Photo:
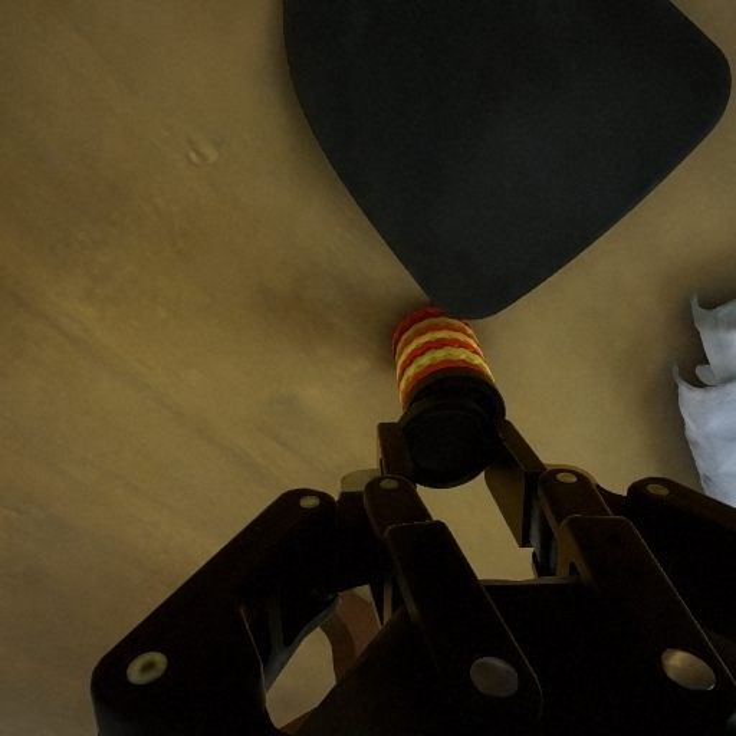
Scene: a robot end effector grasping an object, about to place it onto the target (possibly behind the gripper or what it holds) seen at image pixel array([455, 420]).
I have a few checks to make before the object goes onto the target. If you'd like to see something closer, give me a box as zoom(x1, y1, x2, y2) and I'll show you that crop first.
zoom(340, 290, 560, 510)
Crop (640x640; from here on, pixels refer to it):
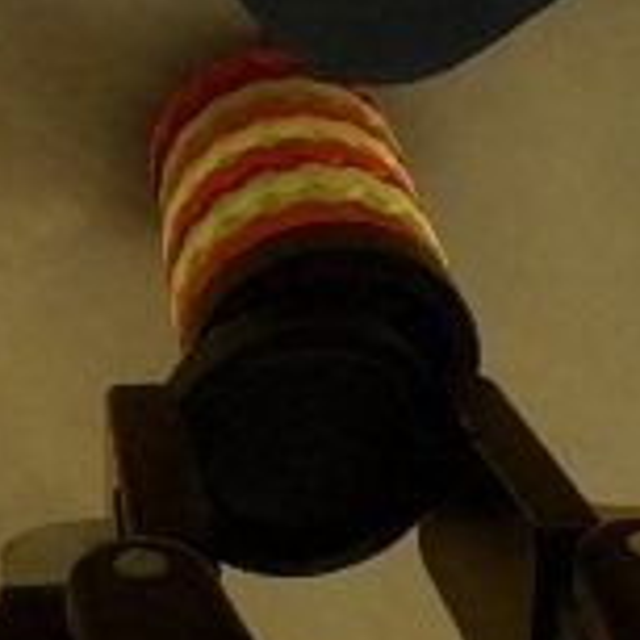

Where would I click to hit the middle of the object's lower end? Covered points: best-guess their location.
(294, 426)

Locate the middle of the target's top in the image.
(334, 377)

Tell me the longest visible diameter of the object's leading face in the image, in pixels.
286 px

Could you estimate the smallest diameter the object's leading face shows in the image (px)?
238 px

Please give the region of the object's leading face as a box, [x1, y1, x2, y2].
[153, 300, 435, 543]

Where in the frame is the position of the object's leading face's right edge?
(432, 385)

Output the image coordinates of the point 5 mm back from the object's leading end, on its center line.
(303, 452)

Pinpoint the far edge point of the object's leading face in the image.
(328, 536)

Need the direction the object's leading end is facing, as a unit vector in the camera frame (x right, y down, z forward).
[-0.06, -0.42, 0.90]

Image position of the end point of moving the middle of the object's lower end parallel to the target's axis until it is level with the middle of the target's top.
(291, 414)

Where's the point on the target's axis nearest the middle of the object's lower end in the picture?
(338, 389)

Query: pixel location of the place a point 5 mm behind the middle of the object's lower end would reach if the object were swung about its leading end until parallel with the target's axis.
(302, 455)

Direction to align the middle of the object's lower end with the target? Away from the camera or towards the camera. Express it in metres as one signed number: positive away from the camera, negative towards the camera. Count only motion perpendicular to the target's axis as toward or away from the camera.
-0.003

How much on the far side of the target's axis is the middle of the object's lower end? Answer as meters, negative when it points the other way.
0.003

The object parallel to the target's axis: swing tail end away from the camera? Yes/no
yes

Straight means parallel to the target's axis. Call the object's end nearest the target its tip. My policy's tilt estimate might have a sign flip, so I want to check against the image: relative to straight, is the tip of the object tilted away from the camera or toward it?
The tip is tilted away from the camera.

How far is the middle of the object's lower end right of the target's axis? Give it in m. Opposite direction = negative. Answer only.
-0.006

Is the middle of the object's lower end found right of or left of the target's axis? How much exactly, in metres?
left, 0.006 m
